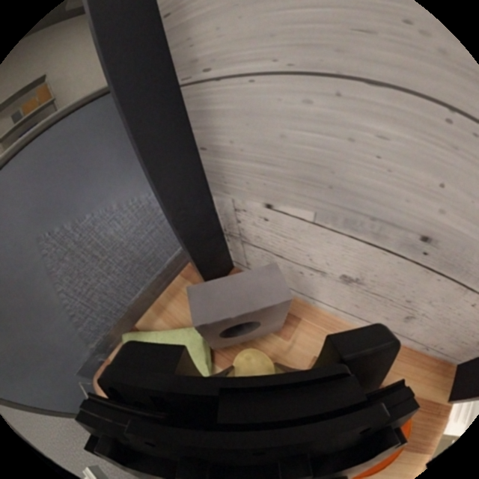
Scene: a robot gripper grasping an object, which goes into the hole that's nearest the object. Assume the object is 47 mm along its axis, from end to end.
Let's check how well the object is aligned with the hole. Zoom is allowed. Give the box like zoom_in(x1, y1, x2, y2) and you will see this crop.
zoom_in(190, 290, 290, 390)
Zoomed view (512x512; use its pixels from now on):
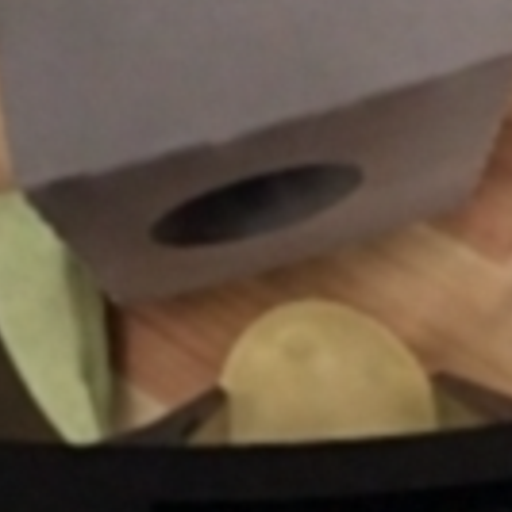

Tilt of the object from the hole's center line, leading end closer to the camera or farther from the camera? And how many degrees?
6° closer

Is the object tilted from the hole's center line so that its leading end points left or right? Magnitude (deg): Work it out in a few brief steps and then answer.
Leading end at (286, 304)
20 mm back along its center line: (327, 423)
If it were straight, that would be at (326, 423)
The difference has a component of 0.2 px right
At about 6.82 px/mm, that's 0.2 / 6.82 = 0.0 mm
Its tail end leans asin(0.0 / 20) = 0° that way
Answer: 0°
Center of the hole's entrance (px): (257, 208)
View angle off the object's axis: 85°
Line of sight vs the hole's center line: 73°
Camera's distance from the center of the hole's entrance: 17.4 cm
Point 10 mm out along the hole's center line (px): (275, 264)
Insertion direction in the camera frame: [-0.28, -0.70, 0.66]
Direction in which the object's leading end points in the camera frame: [-0.29, -0.77, 0.57]
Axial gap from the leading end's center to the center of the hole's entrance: 17.5 mm
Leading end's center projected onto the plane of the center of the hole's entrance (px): (254, 204)
